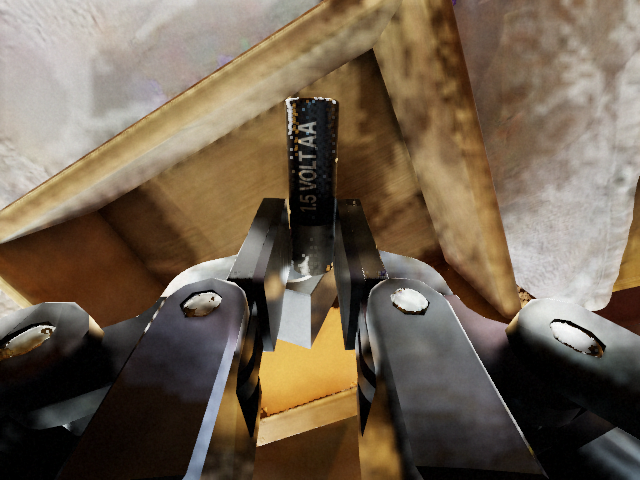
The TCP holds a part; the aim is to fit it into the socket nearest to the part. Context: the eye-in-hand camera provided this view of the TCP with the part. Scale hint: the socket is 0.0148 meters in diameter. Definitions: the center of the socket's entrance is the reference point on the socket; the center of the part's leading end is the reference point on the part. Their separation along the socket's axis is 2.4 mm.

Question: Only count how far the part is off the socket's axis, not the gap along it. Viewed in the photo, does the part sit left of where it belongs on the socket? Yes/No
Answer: No

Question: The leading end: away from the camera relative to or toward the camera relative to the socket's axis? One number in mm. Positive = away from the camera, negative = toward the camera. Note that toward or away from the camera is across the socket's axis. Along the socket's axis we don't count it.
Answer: -4.6

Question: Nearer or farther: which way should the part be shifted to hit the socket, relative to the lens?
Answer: Farther
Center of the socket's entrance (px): [292, 267]
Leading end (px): [312, 268]
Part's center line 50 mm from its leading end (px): [312, 101]
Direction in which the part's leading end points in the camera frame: [-0.01, 0.91, 0.42]
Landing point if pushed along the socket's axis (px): [312, 274]
